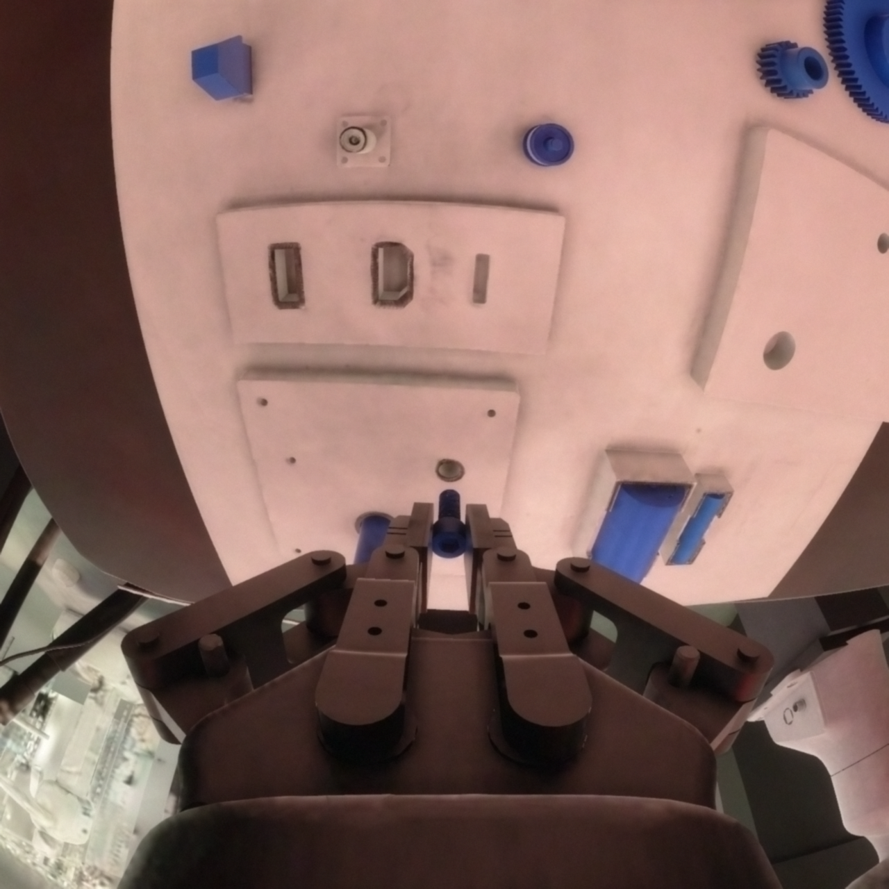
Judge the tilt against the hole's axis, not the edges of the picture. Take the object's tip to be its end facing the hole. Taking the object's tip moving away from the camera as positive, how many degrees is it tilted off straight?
7°
